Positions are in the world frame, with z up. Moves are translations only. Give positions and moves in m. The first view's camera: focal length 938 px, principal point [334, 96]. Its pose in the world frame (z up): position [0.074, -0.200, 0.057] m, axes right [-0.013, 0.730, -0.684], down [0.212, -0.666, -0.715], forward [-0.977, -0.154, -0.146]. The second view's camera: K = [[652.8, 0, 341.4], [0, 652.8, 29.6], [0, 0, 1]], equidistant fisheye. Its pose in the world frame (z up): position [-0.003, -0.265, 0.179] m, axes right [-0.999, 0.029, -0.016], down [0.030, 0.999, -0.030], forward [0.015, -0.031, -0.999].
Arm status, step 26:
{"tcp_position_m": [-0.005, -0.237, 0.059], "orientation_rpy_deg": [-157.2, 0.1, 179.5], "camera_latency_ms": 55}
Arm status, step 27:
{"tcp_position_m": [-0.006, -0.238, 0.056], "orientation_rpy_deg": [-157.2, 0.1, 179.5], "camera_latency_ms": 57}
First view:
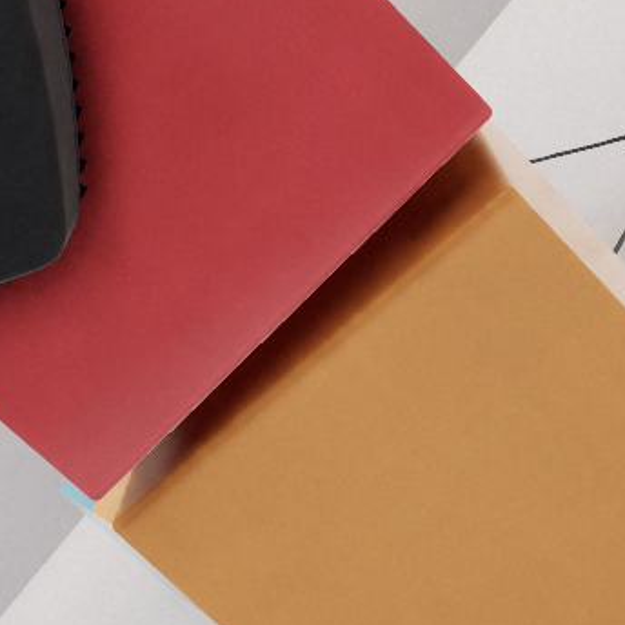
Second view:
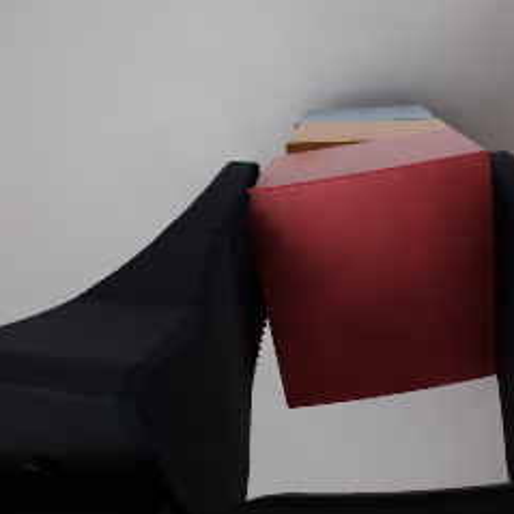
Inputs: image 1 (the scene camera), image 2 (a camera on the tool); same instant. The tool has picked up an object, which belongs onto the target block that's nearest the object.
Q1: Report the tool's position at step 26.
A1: [-0.005, -0.237, 0.059]

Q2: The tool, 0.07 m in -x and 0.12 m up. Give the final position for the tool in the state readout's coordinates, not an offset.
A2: [-0.076, -0.238, 0.176]

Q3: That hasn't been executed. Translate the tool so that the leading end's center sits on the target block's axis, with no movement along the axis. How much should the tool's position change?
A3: [0.000, 0.000, 0.000]
